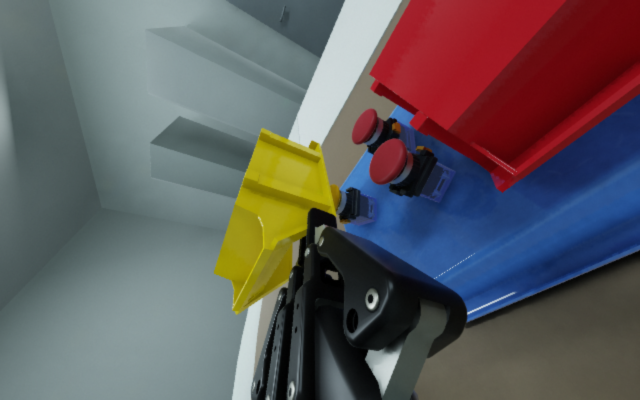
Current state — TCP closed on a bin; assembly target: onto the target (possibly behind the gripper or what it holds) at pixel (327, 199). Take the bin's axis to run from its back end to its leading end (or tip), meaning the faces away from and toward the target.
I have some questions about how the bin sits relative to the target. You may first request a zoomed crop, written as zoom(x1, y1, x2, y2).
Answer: zoom(220, 110, 410, 300)
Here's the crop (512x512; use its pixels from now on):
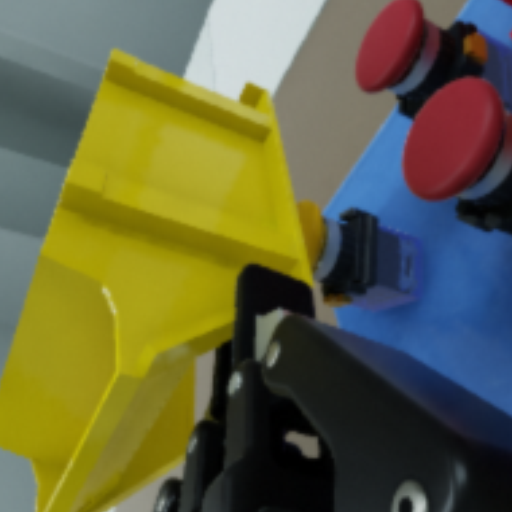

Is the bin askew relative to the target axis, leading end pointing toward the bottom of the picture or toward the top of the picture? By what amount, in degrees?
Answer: 2 degrees down

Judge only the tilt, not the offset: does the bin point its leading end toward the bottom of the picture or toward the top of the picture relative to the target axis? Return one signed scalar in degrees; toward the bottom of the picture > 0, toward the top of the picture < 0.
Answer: 2

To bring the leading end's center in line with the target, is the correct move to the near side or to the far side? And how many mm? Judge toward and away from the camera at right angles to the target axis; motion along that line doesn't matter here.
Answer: Unclear from this view: somewhere between 14.0 mm to the near side and 1.0 mm to the near side. I'd look again from closer, or from another side.

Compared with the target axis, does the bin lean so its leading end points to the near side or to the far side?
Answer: Near side

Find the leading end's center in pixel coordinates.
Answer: (231, 258)

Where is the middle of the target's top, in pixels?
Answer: (289, 240)

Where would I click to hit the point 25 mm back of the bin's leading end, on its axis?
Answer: (180, 242)

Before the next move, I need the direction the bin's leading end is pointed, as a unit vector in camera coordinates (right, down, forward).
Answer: [0.89, 0.29, 0.36]

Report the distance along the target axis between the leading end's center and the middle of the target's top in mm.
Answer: 19.7 mm

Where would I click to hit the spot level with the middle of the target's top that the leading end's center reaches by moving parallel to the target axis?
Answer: (269, 268)
